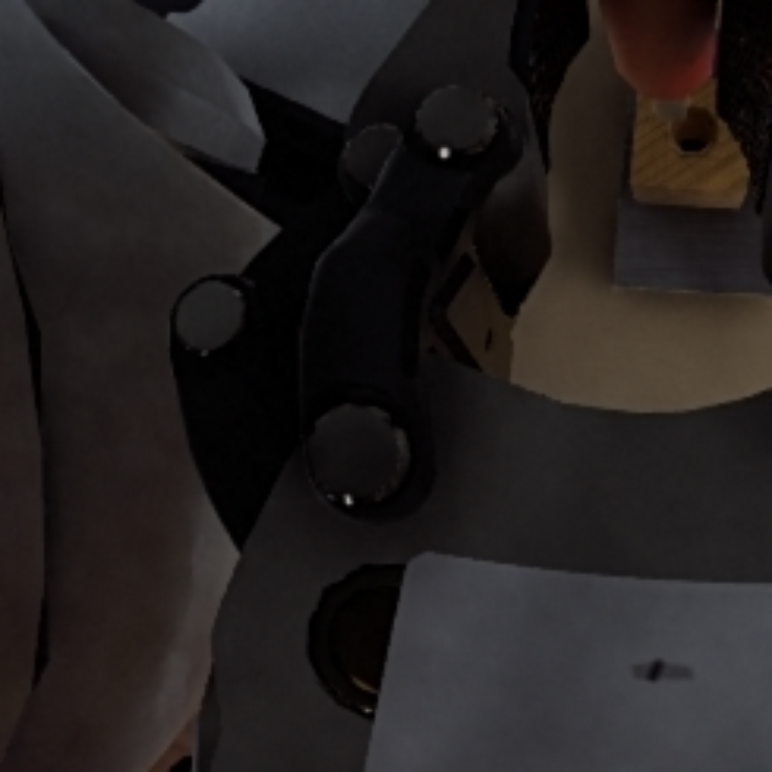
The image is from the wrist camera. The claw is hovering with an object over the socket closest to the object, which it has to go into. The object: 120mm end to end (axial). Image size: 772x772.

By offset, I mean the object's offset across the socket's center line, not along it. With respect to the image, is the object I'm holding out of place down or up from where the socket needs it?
up
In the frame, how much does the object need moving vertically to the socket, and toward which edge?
1.5 mm, toward the bottom edge
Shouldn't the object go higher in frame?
No
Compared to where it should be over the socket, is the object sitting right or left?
left
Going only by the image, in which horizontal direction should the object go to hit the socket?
Rightward
